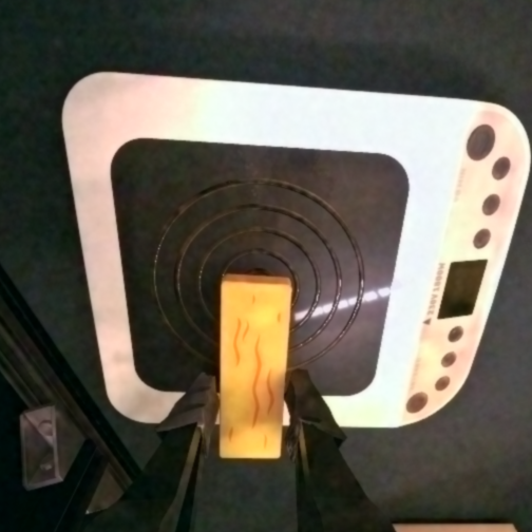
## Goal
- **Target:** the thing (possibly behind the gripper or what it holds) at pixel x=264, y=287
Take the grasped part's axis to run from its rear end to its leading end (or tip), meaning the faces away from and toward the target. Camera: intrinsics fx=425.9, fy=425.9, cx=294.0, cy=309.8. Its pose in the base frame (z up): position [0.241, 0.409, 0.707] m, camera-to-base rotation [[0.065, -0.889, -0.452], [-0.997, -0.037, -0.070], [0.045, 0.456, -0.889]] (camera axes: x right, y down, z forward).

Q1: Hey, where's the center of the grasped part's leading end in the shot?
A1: (254,364)
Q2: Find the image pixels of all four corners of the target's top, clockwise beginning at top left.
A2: (48,66), (478,98), (401,428), (109,423)
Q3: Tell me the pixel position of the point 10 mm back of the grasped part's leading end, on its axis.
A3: (253,375)
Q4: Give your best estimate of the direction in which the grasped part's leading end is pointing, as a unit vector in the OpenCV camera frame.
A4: [-0.06, -0.33, 0.94]
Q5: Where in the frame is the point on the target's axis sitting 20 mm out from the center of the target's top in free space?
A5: (263,308)
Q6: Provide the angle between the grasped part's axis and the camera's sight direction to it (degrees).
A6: 27 degrees
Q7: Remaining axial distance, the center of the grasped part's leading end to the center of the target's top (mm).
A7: 20.5 mm
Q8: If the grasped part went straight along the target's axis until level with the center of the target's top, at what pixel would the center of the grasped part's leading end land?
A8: (255,338)
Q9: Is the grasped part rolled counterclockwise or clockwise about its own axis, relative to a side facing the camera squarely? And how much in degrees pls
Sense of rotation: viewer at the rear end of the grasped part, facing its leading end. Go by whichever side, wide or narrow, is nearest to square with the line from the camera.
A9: Counterclockwise, 2 degrees
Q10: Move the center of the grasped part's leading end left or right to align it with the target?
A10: Right
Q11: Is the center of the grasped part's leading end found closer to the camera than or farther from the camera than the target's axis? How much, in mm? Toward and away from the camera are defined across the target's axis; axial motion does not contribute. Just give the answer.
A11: Farther, 25.1 mm
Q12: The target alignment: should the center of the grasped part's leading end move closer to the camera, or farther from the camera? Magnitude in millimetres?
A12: Closer, 25.1 mm
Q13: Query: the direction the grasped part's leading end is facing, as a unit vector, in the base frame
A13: [-0.13, 0.00, -0.99]
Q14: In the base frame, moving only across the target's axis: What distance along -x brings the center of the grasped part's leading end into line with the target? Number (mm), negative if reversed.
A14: -25.1
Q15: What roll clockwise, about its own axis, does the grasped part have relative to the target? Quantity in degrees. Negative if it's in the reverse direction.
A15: 0
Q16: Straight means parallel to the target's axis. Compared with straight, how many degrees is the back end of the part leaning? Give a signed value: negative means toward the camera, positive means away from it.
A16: -8°
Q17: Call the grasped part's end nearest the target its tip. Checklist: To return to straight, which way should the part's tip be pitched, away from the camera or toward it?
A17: The tip should be pitched 8° toward the camera.
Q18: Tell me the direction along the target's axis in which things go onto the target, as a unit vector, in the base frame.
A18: [0.00, 0.00, -1.00]
